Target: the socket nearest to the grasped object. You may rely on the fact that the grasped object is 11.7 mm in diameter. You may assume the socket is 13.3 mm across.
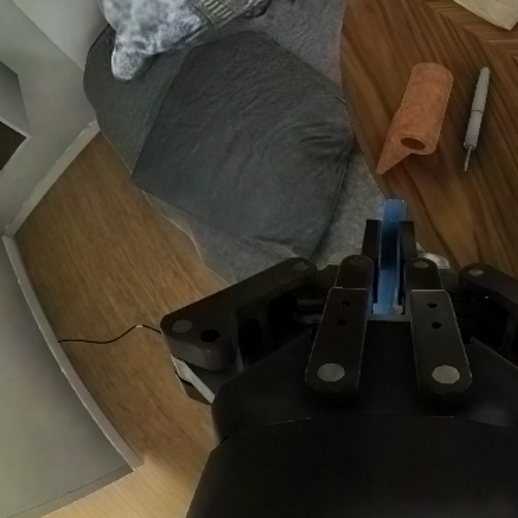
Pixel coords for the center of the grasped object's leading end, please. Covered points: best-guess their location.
x=395, y=201
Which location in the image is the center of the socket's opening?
x=412, y=144
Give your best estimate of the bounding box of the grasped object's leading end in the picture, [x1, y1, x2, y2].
[385, 199, 406, 204]
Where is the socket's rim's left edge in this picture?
x=400, y=140
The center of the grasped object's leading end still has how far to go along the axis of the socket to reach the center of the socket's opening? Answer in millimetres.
31.9 mm
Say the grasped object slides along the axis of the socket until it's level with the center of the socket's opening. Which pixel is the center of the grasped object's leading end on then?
x=412, y=144
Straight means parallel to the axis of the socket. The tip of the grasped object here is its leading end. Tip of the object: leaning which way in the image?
Left
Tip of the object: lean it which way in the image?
Right
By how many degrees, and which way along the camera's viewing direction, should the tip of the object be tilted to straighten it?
3° away from the camera
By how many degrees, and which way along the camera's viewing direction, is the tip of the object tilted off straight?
3° toward the camera
